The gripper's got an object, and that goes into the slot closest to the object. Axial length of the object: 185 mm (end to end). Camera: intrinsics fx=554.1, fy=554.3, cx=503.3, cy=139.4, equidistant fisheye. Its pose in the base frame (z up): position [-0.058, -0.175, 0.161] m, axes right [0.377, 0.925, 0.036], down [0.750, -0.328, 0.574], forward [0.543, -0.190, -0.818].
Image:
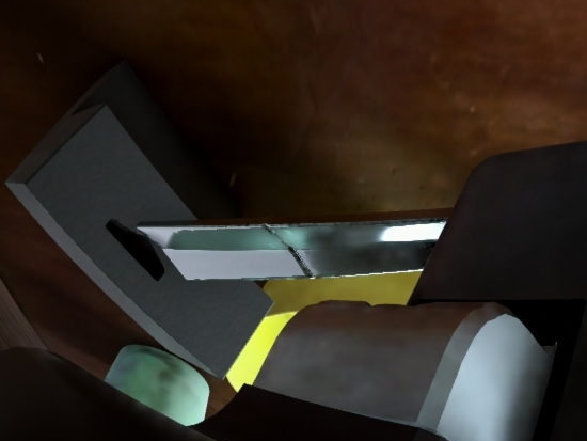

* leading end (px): (162,249)
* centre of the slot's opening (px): (139,245)
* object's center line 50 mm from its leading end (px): (291,247)
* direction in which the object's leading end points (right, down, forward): [-0.86, 0.15, 0.48]
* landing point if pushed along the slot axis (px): (128,240)
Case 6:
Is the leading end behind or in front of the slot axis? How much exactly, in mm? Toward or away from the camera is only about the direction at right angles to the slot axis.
in front, 3.3 mm
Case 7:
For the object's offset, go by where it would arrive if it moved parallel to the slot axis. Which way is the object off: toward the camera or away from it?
Toward the camera, 3.3 mm.
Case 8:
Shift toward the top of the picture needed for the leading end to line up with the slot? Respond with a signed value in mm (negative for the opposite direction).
-0.6
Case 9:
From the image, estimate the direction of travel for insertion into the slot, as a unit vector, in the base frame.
[0.00, -0.91, -0.42]
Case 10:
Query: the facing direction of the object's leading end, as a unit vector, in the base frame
[0.05, -0.94, -0.34]
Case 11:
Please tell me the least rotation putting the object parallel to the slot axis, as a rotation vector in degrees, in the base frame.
[5, 1, -2]
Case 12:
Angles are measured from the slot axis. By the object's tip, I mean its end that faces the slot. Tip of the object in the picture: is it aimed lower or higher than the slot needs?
lower
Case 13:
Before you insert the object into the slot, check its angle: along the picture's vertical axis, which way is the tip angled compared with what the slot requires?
Down
